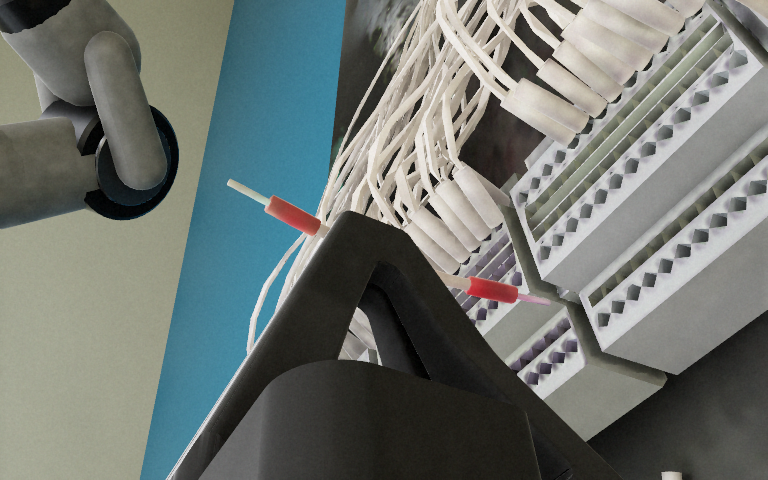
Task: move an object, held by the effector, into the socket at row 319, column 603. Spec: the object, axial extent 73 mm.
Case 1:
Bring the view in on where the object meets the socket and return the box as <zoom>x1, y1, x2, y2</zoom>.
<zoom>420, 110, 740, 430</zoom>
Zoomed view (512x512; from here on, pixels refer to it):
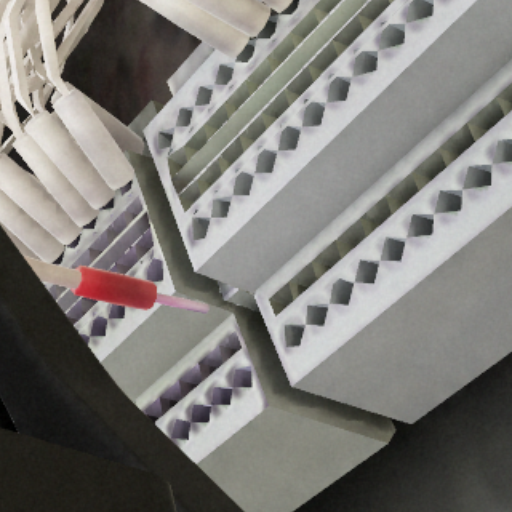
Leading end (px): [206, 309]
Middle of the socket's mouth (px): [293, 335]

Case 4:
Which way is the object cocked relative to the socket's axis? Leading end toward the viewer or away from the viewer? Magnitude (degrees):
Toward, 5°

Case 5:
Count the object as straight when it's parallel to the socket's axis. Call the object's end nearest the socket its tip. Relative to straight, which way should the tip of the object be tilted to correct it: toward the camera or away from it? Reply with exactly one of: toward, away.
away
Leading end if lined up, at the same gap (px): [178, 296]
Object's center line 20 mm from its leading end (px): [83, 263]
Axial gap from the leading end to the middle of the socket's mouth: 22.4 mm
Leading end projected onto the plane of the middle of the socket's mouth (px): [324, 349]

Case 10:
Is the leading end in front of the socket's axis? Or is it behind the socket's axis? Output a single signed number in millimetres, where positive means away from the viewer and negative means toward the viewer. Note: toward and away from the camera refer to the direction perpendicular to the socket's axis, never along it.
-6.6

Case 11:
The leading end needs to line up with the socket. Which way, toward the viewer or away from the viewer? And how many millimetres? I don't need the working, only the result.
Away, 6.6 mm

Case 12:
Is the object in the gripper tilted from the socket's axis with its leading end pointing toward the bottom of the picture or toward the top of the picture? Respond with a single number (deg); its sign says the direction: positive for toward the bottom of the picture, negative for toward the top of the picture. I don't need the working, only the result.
+1

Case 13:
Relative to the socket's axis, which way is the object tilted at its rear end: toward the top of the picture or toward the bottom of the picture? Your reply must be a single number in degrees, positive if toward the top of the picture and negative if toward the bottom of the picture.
+1
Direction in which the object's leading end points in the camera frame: [0.88, 0.33, 0.35]
